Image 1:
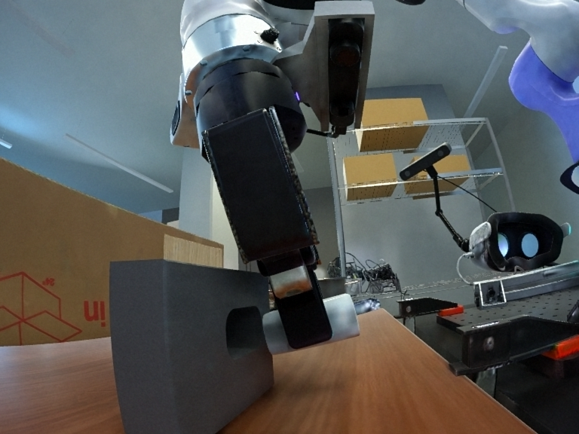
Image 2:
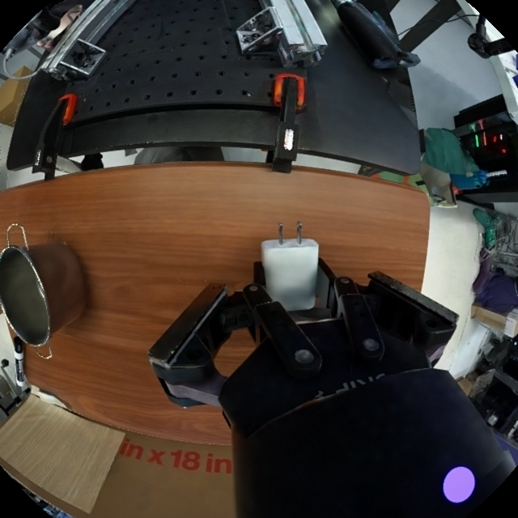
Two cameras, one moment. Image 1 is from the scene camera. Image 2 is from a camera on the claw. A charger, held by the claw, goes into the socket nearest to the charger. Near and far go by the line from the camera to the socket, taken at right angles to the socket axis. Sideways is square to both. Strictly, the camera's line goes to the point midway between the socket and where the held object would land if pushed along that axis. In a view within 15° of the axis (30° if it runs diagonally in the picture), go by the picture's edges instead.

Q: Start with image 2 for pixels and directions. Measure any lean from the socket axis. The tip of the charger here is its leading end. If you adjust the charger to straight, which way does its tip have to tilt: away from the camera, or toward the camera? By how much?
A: Toward the camera, 13 degrees

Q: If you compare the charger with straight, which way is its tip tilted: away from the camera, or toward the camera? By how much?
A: Away from the camera, 13 degrees

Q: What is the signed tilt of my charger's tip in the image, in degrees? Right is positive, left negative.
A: 6°

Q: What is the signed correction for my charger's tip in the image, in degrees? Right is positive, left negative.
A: -6°

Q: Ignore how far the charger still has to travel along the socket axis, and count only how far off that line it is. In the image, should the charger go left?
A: No
